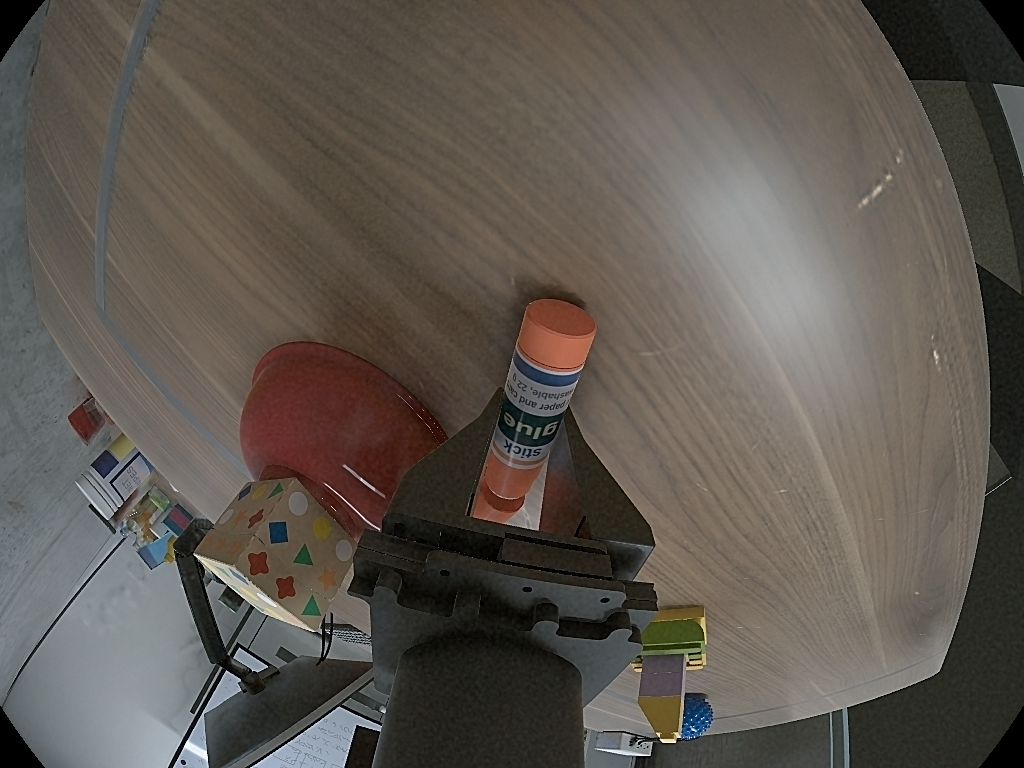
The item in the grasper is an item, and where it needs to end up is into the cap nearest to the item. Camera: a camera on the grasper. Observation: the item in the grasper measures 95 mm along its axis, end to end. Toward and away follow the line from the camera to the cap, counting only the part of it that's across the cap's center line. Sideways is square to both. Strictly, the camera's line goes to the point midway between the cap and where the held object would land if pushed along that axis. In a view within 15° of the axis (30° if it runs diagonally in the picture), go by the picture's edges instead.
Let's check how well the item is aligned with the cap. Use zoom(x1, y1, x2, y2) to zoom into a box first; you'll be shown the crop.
zoom(450, 340, 690, 580)
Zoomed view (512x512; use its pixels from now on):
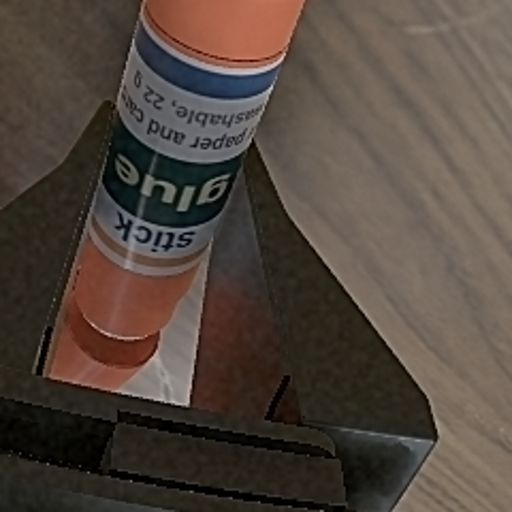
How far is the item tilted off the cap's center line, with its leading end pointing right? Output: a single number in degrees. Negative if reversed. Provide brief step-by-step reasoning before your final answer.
Leading end at x=122, y=305
50 mm back along its center line: x=174, y=149
If it were straight, that would be at x=237, y=177
The difference has a component of 65.1 px left
At about 5.19 px/mm, that's 65.1 / 5.19 = 12.5 mm
Its tail end leans asin(12.5 / 50) = 14° that way, so its leading end points right
=> 14
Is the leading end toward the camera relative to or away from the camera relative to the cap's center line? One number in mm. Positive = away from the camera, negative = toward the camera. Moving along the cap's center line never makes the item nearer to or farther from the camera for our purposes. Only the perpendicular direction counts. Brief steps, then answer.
Leading end at x=122, y=305, cap at x=112, y=321
Gap along the axis ≈ 9.2 mm
Pushed straight in, it lands at x=105, y=323
Its miss has a component of 6.9 px toward the camera
Scale that way ≈ 3.2 px/mm
Offset = 6.9 / 3.2 = 2.2 mm
=> -2.2
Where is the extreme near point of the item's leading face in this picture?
x=97, y=333
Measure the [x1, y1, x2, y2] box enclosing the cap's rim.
[67, 279, 156, 365]
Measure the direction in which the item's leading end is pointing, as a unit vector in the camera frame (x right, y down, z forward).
[-0.21, 0.76, 0.62]
